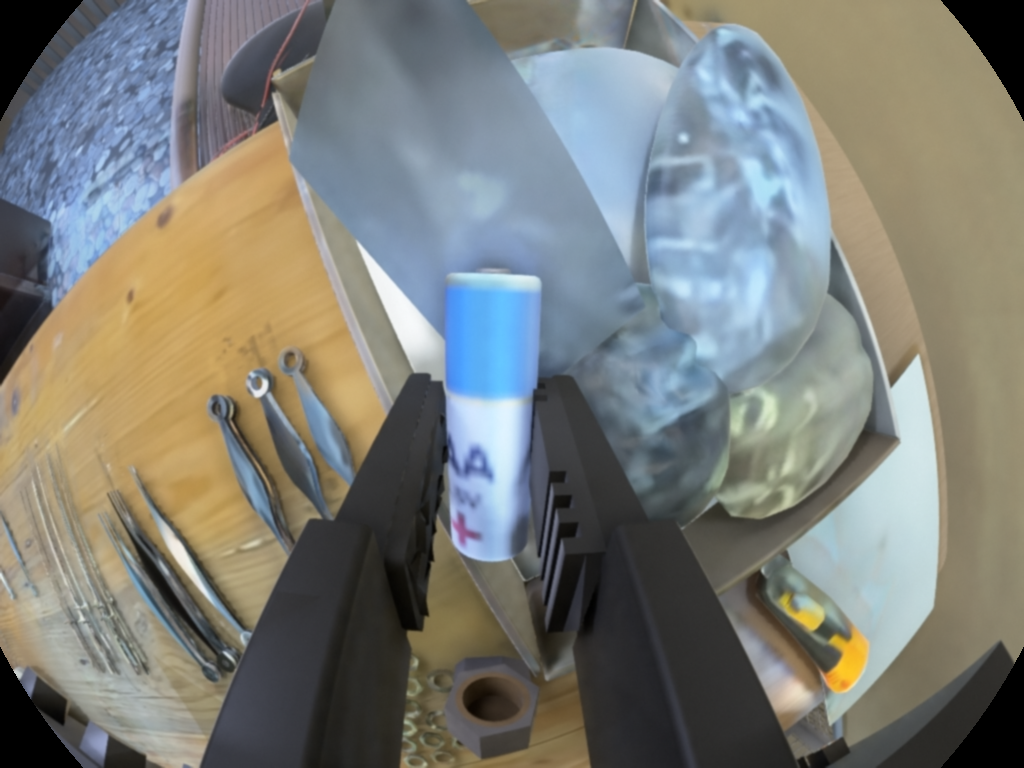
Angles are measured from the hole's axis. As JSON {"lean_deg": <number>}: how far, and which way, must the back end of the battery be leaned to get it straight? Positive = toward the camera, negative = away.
{"lean_deg": -3}
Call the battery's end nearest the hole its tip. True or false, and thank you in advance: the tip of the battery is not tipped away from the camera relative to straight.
False
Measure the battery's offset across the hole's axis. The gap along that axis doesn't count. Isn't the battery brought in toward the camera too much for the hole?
Yes
